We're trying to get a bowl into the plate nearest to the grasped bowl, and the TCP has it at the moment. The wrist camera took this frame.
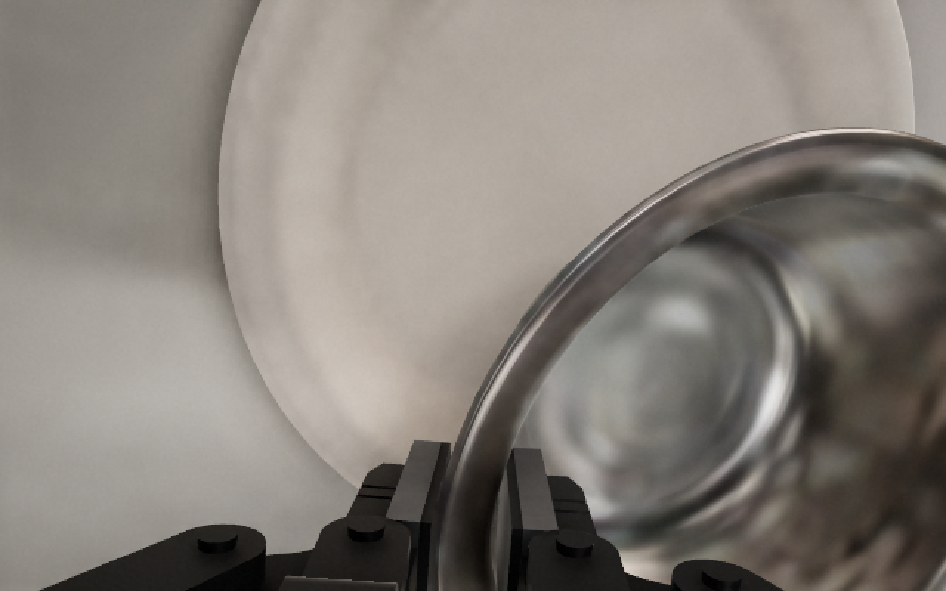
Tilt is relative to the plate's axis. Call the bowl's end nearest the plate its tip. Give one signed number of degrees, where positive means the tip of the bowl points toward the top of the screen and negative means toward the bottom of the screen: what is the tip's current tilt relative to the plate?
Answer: 7
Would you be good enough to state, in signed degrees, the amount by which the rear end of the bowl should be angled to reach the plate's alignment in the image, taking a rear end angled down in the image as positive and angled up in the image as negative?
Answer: -7°
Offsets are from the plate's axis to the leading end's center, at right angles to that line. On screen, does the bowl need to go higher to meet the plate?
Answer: Yes
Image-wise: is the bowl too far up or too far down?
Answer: Too far down
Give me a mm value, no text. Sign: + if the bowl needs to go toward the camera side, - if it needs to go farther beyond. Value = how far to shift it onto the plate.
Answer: 21.0
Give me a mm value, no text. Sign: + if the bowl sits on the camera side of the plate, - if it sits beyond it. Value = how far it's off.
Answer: -21.0
